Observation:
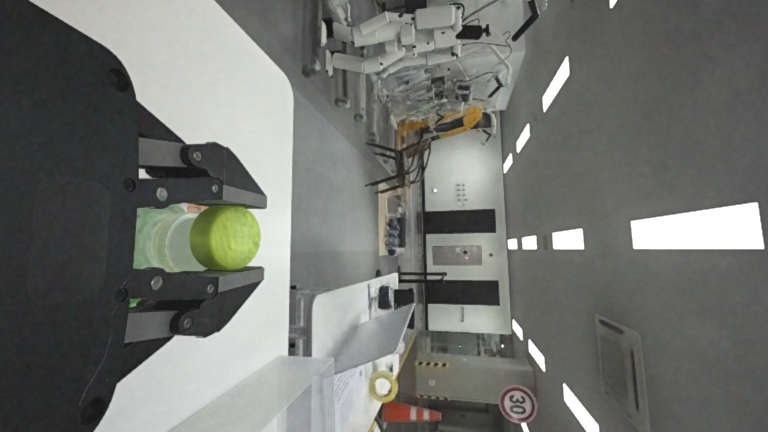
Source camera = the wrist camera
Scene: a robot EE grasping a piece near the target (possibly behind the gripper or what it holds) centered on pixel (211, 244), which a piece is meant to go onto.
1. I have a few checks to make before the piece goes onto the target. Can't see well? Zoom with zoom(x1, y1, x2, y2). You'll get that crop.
zoom(150, 180, 270, 300)
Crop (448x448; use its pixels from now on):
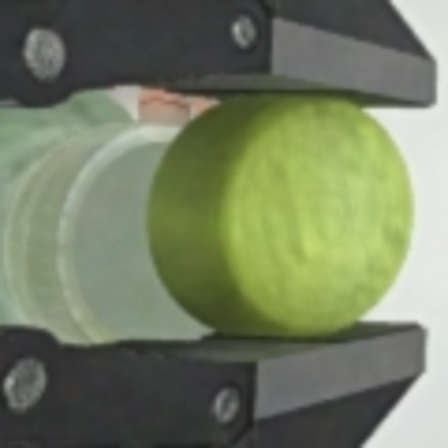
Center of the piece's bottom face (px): x=262, y=214
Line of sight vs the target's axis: 48°
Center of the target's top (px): x=230, y=242
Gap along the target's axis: 3 mm
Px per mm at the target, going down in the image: 8.0
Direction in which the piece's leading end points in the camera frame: [-0.92, 0.03, 0.38]
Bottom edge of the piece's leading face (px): x=258, y=337
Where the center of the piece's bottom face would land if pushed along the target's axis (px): x=243, y=215
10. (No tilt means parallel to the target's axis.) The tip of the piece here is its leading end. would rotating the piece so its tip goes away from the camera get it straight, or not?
no
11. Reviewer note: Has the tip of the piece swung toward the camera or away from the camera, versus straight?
The tip has swung 10° away from the camera.
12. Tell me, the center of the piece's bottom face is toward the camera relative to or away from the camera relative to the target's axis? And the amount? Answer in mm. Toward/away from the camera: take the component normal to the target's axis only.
2 mm away
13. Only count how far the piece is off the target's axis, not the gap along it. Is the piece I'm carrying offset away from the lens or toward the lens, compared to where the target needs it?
It's offset away from the lens.
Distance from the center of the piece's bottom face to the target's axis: 4 mm
